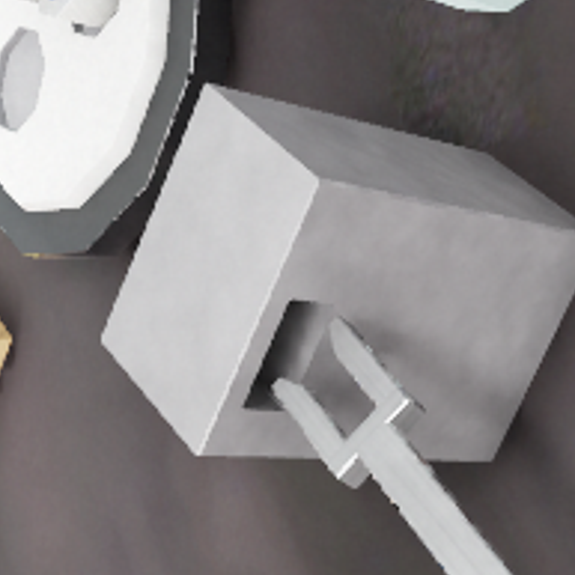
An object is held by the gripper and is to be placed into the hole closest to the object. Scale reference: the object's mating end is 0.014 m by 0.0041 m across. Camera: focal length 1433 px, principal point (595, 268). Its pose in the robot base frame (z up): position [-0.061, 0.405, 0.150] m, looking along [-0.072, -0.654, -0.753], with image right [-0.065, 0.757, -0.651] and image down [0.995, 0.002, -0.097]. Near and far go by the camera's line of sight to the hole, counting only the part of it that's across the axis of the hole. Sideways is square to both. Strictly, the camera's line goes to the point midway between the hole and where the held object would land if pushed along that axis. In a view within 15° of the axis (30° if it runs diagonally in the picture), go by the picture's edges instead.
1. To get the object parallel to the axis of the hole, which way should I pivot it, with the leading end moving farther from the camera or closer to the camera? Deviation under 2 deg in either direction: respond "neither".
closer

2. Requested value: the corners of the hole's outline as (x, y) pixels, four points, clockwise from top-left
(290, 298), (335, 304), (287, 411), (241, 409)

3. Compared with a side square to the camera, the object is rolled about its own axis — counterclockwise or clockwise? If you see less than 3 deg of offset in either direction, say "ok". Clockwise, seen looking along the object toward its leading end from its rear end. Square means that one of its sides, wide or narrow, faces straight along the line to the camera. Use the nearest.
counterclockwise

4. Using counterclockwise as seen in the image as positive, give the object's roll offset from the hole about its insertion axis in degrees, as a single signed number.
-22

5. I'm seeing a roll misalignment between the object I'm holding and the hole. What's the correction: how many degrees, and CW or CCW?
22° CCW

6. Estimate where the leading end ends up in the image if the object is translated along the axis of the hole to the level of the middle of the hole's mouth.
(301, 344)

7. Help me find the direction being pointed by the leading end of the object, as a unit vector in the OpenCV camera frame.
[-0.55, -0.48, 0.68]

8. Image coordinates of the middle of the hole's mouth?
(288, 356)

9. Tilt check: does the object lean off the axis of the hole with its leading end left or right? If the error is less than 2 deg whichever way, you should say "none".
right

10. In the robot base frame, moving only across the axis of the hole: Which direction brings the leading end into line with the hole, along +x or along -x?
+x

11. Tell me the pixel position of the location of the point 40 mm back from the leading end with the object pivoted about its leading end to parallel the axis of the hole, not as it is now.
(477, 521)

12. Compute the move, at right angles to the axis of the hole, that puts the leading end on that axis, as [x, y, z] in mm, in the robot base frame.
[1.8, -1.0, 1.3]

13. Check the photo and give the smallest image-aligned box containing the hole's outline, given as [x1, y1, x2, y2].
[241, 298, 335, 411]

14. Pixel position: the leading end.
(312, 356)

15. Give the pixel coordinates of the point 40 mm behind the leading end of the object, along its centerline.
(447, 527)

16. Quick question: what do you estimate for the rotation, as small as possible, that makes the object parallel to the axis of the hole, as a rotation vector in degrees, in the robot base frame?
[-6, 3, 1]

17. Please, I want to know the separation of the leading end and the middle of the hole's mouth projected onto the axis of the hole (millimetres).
3.2 mm
